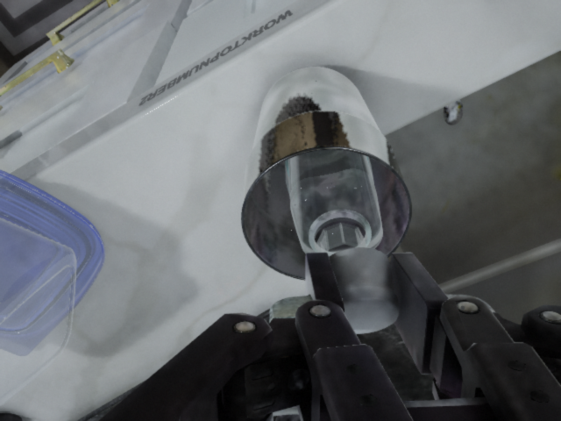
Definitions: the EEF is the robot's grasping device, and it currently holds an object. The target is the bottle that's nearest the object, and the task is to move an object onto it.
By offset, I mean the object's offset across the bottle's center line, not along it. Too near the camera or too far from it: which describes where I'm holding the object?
Too near the camera.

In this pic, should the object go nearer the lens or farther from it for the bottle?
Farther

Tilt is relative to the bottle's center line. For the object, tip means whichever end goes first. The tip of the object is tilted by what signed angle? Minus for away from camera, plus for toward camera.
+14°

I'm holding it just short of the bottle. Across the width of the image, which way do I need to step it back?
To the left.

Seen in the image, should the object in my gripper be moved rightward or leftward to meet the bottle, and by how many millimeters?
Leftward, 3.3 mm

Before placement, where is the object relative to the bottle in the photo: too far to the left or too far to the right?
It's too far to the right.
